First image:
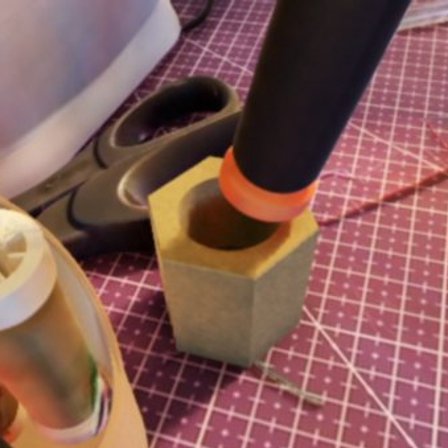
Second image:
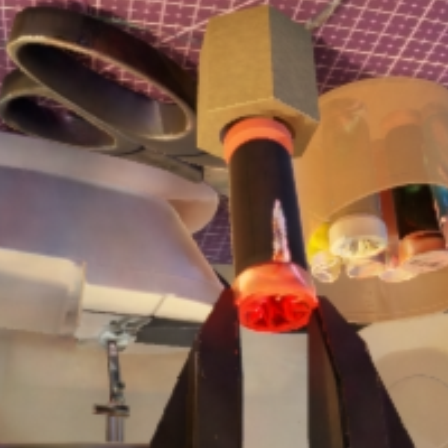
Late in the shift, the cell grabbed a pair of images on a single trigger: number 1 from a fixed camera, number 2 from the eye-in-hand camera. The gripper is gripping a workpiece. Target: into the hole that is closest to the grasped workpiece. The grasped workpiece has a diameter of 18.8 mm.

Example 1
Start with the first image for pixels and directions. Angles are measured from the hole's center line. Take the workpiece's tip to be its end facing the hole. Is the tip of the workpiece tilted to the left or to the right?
The tip is tilted to the left.
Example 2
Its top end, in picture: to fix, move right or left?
left
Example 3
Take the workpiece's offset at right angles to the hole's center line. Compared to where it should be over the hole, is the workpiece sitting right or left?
right
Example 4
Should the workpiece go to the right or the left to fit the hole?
It should go to the left.
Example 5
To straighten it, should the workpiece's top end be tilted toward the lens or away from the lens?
Away from the lens, 2 degrees.
